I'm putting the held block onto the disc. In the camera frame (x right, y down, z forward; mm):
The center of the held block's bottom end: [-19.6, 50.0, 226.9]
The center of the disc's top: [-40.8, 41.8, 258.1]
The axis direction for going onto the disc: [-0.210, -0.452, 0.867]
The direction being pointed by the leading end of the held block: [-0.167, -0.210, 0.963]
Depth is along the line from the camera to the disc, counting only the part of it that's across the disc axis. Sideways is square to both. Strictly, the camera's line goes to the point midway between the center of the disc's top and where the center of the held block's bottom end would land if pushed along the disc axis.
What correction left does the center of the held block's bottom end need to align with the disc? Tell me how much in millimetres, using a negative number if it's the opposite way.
14.6
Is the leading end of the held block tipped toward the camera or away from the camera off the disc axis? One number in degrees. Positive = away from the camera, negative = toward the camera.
15
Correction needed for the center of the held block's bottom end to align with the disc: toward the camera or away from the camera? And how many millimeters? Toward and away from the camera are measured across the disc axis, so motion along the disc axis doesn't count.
away, 6.1 mm
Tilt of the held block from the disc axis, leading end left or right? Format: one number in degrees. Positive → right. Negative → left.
1
